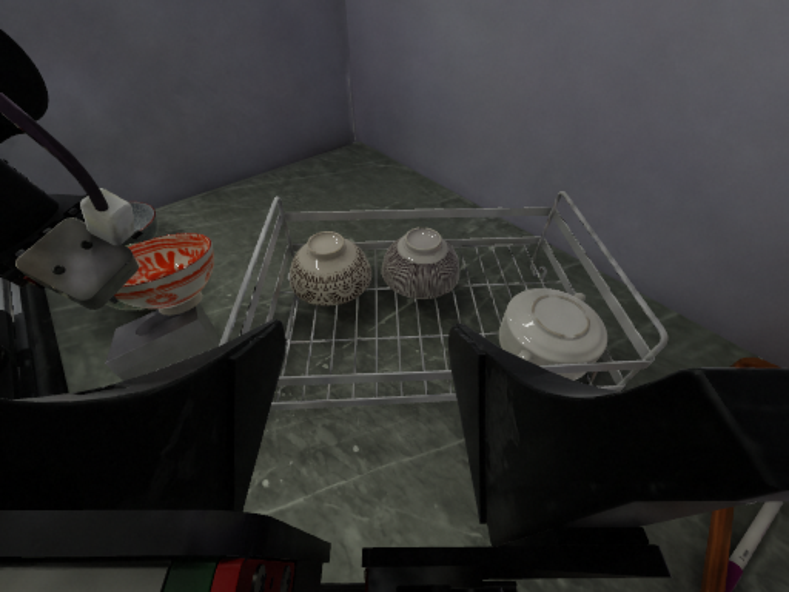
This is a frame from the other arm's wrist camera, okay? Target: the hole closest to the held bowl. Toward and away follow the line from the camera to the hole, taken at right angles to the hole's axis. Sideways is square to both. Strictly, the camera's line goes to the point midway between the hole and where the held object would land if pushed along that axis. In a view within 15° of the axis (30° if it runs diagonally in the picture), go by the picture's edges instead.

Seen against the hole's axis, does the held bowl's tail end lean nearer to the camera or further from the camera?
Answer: nearer

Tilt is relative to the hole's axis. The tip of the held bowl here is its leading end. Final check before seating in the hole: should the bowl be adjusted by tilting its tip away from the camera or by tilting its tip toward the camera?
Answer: It should be adjusted by tilting its tip 9.6° toward the camera.

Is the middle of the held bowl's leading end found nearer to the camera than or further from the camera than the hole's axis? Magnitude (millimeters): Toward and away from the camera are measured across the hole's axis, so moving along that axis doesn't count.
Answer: Can't tell exactly from this view: somewhere between 14.0 mm nearer and 8.0 mm further. A closer look or another angle would help.

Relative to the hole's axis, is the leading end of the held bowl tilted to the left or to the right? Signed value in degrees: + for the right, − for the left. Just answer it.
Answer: -3.5

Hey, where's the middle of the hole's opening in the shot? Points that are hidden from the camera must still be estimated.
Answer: [160, 320]

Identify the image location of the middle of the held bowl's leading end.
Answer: [181, 303]

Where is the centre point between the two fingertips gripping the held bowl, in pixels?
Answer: [122, 298]

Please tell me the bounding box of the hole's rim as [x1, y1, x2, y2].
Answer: [135, 306, 184, 335]

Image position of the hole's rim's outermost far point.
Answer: [156, 314]

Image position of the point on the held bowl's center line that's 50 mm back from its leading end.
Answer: [161, 267]

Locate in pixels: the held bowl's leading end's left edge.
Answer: [160, 312]

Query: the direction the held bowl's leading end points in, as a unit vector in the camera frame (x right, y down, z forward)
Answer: [0.08, 0.80, 0.59]

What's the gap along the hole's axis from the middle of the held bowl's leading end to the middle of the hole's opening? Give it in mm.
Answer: 6.8 mm

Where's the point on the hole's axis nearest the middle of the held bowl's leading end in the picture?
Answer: [157, 315]

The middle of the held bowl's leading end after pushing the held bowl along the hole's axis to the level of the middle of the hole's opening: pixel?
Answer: [184, 307]
